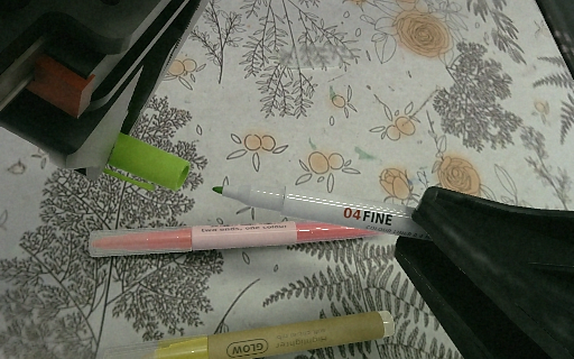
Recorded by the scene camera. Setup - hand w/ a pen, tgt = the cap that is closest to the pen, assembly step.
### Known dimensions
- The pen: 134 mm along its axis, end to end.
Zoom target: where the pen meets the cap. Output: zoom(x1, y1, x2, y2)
zoom(120, 90, 280, 250)
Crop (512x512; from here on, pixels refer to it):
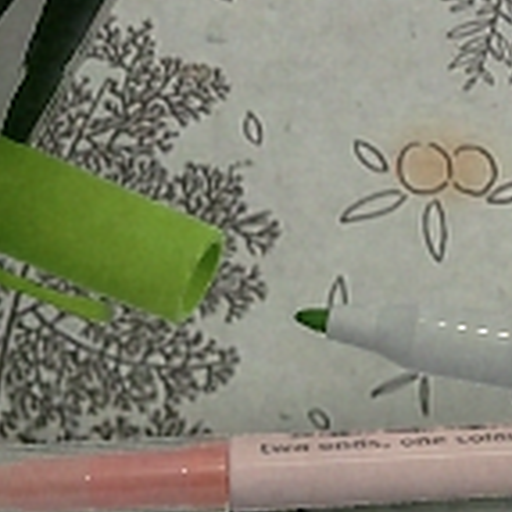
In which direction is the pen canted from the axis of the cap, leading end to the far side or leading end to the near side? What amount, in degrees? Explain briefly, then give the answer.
If it were straight, the pen would be seen about 82° from end-on
It's seen about 83° from end-on
Its tail end leans 83 - 82 = 1° to the far side, so its leading end points to the near side
So: 1 degree to the near side
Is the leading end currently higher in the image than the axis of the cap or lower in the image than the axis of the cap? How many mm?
0.2 mm higher
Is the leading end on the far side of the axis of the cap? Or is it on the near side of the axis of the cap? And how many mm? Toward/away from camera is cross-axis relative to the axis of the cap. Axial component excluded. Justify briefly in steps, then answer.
Leading end at [294, 315], cap at [200, 277]
Gap along the axis ≈ 11.2 mm
Pushed straight in, it lands at [193, 273]
Its miss has a component of 7.7 px to the near side
Scale that way ≈ 2.26 px/mm
Offset = 7.7 / 2.26 = 3.4 mm
So: 3.4 mm to the near side
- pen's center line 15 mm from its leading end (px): [438, 340]
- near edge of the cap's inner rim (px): [191, 274]
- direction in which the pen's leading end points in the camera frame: [-0.98, -0.17, -0.06]
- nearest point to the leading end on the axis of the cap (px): [298, 319]
